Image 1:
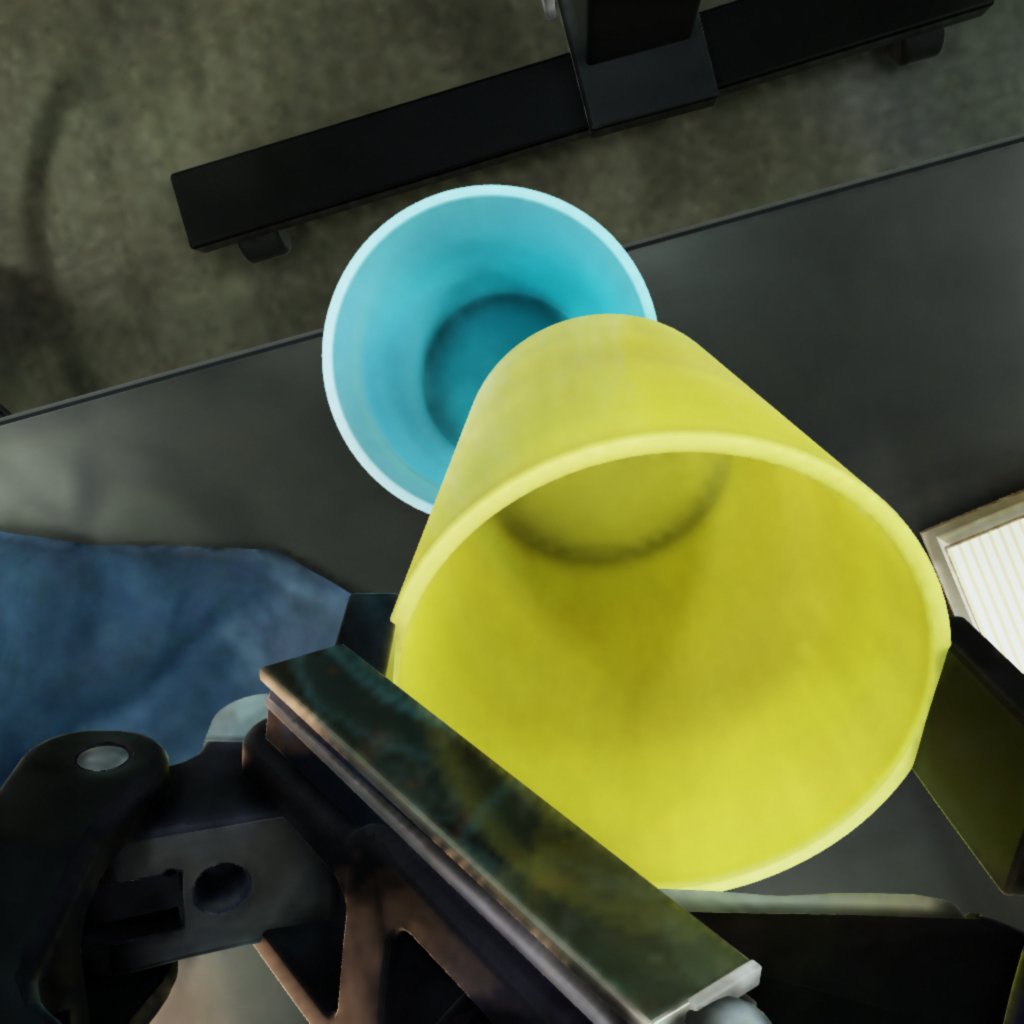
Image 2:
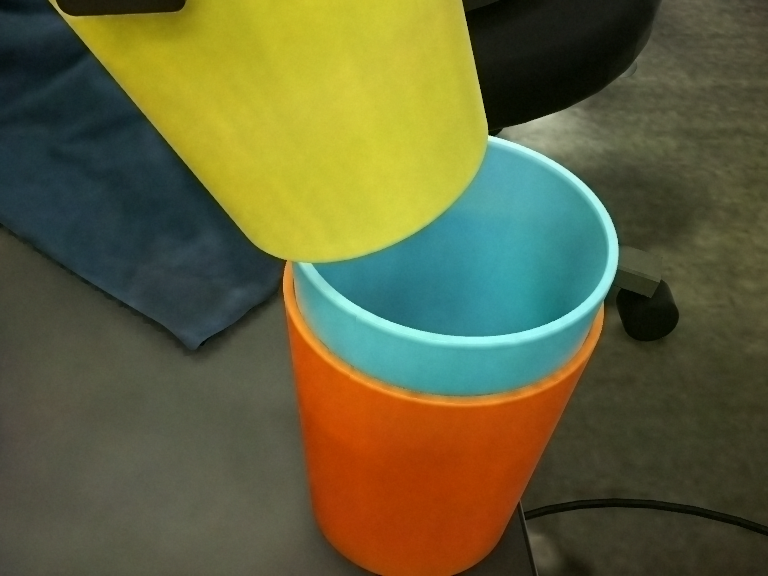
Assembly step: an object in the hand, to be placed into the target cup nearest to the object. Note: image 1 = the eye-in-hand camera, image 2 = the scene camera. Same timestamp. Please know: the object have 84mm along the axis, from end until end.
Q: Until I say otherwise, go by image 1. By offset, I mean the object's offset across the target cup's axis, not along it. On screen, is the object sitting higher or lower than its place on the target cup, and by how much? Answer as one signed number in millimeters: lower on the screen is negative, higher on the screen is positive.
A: -20.3 mm
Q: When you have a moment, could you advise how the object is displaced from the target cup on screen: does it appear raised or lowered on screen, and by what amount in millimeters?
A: Lowered, 20.3 mm
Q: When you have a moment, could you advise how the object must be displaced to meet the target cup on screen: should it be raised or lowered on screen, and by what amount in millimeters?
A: Raised, 20.3 mm
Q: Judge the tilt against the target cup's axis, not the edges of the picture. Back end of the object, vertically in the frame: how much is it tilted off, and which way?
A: 25°, down
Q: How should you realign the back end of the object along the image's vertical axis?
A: Tilt it up
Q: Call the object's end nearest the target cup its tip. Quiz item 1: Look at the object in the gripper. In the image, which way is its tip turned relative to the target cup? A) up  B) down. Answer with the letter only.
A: A
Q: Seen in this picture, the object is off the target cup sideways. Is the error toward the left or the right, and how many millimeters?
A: Toward the right, 25.0 mm
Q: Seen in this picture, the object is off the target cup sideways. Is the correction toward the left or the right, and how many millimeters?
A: Toward the left, 25.0 mm
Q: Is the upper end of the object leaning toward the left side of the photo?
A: No
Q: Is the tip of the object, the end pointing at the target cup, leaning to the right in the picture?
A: No
